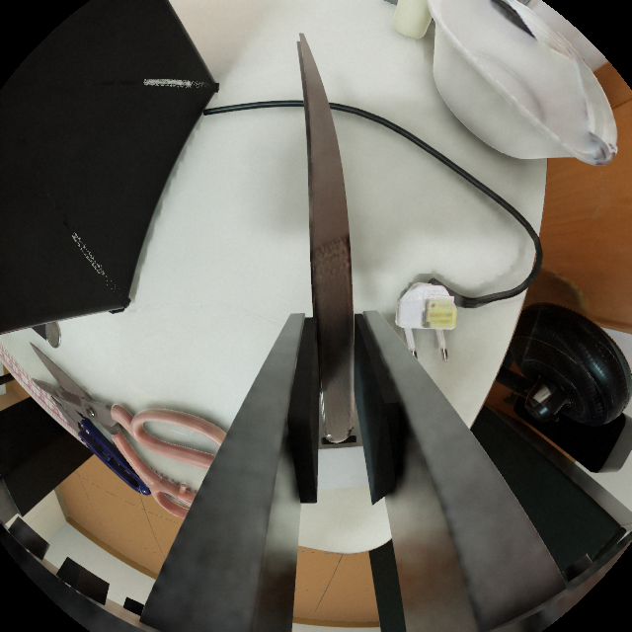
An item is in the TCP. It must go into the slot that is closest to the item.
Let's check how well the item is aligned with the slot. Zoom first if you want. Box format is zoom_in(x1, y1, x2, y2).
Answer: zoom_in(260, 360, 390, 490)
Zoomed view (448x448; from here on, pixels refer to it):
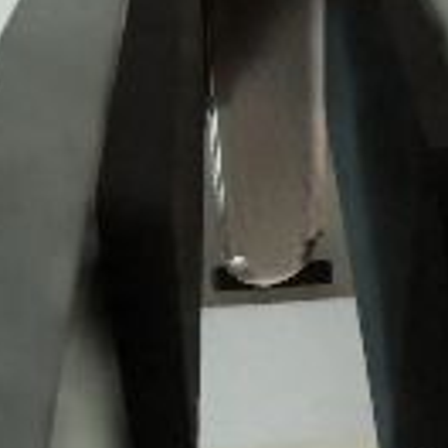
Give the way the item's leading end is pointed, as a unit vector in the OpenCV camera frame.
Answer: [0.08, 0.99, 0.12]
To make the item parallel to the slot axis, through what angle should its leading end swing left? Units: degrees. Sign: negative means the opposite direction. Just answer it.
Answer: +0.8
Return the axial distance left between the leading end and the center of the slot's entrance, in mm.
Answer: 2.8 mm
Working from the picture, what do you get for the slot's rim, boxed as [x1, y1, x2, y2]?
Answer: [211, 258, 338, 291]
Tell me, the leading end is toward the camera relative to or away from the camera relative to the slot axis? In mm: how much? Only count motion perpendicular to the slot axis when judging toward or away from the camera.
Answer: Toward, 5.4 mm
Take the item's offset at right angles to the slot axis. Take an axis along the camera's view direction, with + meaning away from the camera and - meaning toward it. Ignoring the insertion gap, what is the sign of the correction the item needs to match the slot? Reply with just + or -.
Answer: +
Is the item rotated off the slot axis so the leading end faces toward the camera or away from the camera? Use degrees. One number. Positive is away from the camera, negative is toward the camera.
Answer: -0.5
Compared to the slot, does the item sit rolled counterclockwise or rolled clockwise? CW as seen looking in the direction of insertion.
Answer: Counterclockwise
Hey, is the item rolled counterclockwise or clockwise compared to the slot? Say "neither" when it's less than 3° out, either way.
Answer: Counterclockwise
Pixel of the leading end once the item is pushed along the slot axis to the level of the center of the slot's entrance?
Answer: (274, 306)
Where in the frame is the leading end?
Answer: (273, 283)
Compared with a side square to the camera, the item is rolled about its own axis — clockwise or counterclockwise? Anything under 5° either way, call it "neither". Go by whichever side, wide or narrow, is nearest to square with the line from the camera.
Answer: Counterclockwise
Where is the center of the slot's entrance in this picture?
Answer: (273, 275)
